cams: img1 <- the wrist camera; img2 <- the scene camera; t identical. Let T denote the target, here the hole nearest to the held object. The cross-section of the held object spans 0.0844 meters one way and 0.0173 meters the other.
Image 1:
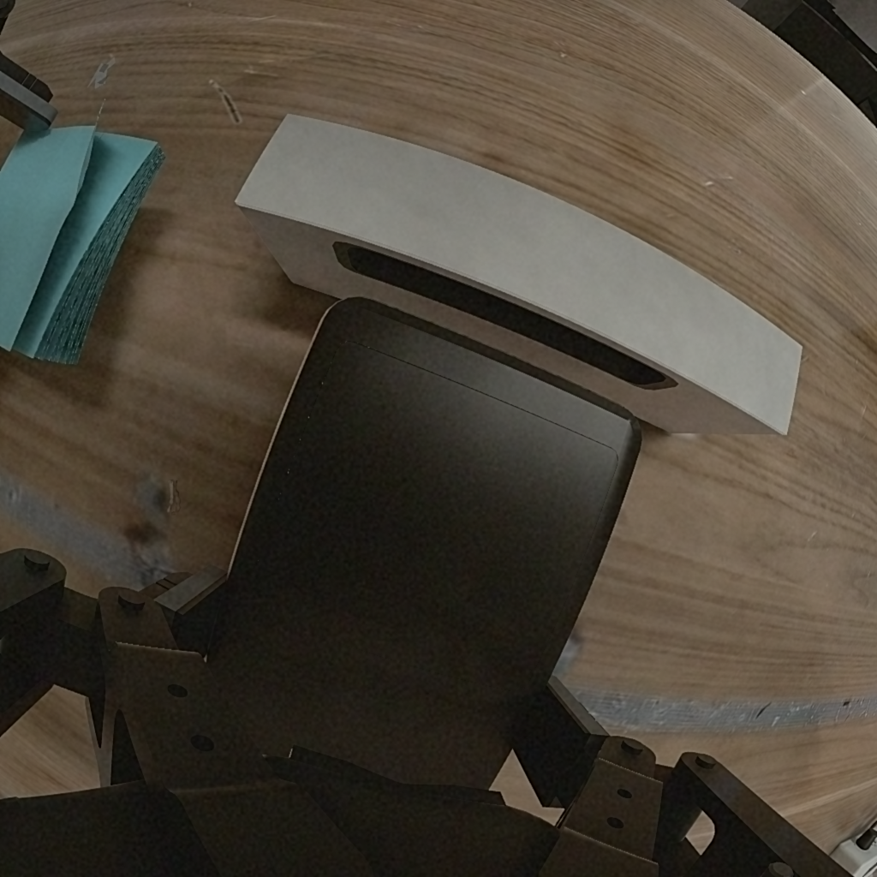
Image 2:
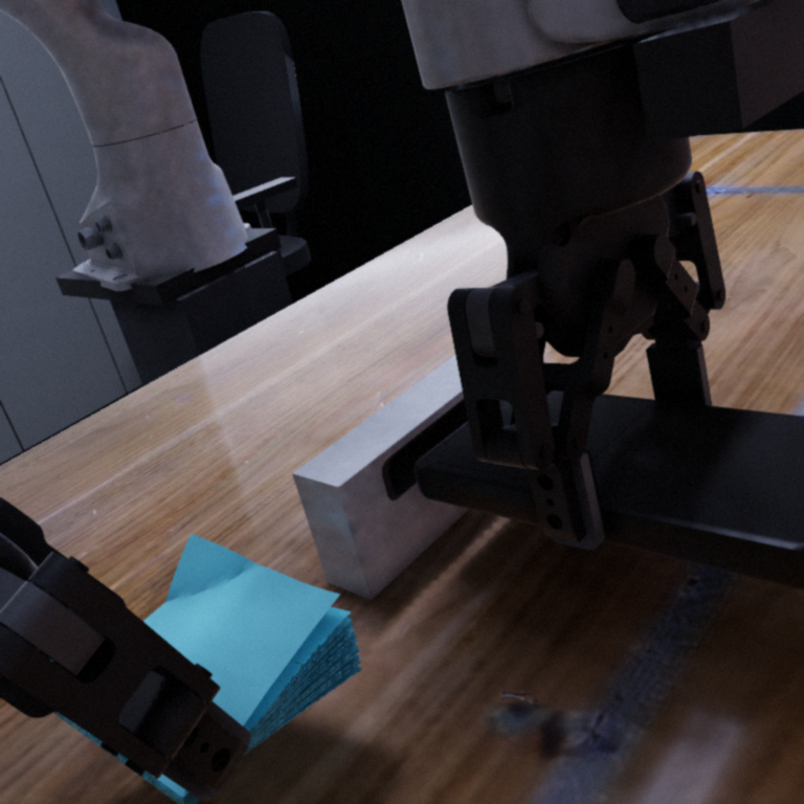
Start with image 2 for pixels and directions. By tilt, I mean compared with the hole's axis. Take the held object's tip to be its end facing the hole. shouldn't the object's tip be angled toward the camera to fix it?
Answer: yes
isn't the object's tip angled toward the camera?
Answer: no
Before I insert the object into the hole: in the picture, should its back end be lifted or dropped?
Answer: Dropped
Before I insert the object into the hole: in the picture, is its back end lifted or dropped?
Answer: Lifted
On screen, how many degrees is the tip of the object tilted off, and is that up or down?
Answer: 1.7°, down
